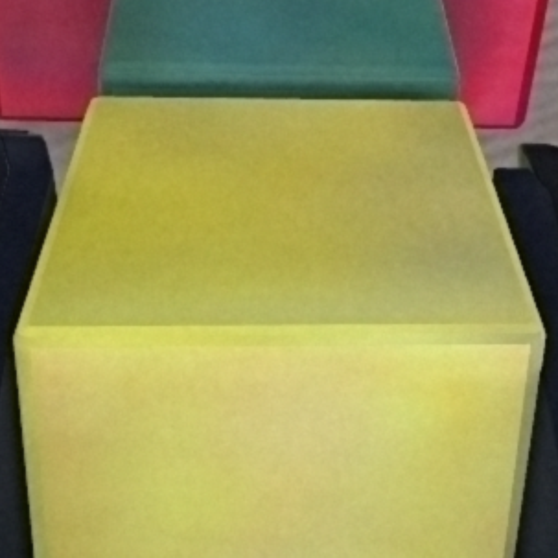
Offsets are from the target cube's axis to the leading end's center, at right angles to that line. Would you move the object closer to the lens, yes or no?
No
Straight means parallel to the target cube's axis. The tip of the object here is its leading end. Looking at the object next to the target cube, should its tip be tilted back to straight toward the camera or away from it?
Its tip should be tilted back toward the camera.
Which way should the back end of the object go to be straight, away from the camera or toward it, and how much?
Away from the camera, 11 degrees.
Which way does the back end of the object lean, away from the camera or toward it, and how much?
Toward the camera, 11 degrees.
